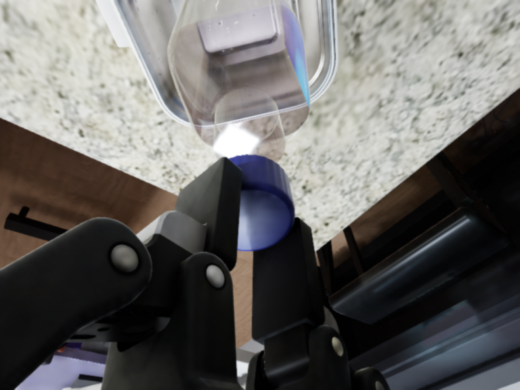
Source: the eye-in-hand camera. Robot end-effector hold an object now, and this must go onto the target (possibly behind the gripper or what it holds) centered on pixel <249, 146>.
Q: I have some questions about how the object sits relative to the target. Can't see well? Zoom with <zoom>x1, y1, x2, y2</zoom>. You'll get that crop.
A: <zoom>190, 110, 360, 280</zoom>
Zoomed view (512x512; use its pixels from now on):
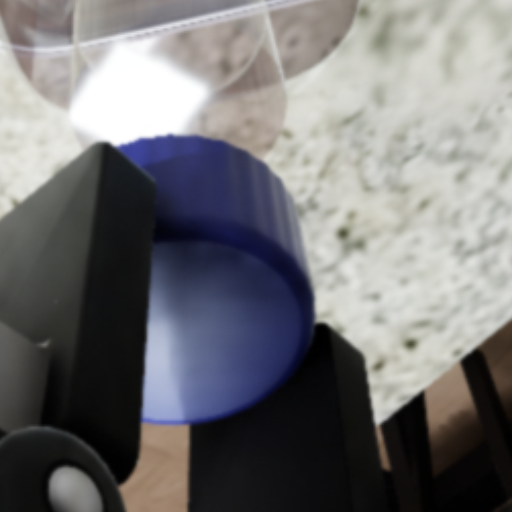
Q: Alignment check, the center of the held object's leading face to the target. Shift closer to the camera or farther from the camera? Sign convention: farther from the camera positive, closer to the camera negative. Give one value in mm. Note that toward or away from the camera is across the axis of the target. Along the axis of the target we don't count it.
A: -13.3
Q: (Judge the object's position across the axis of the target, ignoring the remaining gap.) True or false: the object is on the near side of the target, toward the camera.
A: False
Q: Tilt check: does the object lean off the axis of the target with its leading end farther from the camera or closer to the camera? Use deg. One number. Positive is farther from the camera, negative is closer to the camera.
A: 5
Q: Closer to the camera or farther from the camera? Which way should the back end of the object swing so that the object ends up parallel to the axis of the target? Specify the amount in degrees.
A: Farther, 5 degrees
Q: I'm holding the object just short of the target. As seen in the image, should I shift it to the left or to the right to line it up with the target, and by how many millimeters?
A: To the right, 2.1 mm
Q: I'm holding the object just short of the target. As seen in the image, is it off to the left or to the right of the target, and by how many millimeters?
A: To the left, 2.1 mm
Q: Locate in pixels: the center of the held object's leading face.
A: (173, 244)
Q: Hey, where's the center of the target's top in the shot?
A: (179, 111)
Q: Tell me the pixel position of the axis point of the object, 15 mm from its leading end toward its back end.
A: (180, 326)
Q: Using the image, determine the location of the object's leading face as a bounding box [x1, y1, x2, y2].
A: [44, 133, 300, 339]
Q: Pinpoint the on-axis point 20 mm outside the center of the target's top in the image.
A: (190, 219)
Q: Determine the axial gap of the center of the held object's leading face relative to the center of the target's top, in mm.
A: 8.6 mm
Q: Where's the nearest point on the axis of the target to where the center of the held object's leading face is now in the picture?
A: (183, 154)
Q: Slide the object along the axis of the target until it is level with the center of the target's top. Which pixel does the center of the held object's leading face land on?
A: (169, 199)
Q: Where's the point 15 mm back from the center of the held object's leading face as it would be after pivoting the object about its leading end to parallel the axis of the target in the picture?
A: (180, 333)
